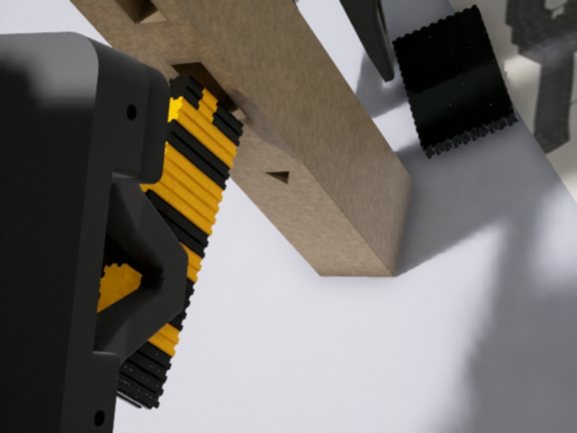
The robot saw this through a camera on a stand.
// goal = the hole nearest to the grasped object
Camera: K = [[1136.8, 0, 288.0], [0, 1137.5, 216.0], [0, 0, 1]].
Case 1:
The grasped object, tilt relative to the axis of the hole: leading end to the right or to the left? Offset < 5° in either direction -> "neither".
neither
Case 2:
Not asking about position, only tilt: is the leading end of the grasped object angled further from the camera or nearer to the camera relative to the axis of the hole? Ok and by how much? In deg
2° nearer
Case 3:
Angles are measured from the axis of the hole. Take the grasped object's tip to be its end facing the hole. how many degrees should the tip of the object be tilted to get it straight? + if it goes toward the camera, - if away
-2°
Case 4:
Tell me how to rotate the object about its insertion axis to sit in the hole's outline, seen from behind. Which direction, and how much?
Clockwise, 7 degrees
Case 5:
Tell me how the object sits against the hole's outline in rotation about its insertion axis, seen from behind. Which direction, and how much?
Counterclockwise, 7 degrees
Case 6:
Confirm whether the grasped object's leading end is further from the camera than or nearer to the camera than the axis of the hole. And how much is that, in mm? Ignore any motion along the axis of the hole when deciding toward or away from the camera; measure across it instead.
0.7 mm nearer
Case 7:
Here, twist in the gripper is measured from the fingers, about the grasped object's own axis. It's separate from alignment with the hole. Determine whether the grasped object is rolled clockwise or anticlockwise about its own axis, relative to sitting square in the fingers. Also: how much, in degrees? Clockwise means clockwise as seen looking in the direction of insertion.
10° anticlockwise
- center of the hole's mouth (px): [209, 92]
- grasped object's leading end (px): [208, 100]
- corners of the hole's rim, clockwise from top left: [170, 64], [200, 61], [247, 118], [218, 120]
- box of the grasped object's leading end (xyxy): [170, 73, 244, 126]
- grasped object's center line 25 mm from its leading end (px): [179, 188]
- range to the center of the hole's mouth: 28.9 cm
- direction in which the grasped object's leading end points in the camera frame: [0.25, -0.88, 0.40]
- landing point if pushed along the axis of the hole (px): [211, 91]
